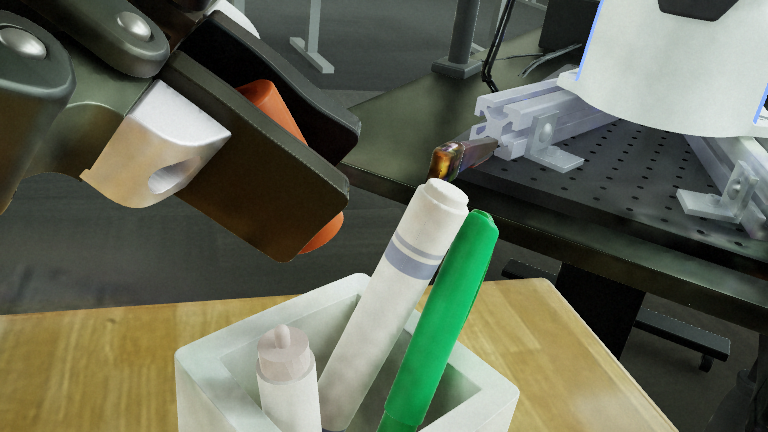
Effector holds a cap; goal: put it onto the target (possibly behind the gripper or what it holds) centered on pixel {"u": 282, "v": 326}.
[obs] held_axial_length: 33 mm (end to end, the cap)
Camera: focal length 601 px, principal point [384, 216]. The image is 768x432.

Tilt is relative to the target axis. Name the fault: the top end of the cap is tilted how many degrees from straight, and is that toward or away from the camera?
5.2 degrees toward the camera
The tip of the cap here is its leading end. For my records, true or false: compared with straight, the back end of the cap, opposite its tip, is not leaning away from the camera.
True
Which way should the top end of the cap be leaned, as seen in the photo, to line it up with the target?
Right
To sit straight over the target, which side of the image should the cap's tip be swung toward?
Left
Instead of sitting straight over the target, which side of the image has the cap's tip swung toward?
Right
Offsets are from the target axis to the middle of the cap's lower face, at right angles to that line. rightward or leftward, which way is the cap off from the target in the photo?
rightward
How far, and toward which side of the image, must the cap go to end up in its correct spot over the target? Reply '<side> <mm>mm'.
left 4.8mm
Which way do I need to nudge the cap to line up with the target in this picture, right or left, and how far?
Left, 4.8 mm
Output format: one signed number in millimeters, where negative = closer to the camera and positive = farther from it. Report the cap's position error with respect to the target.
2.1
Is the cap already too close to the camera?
No
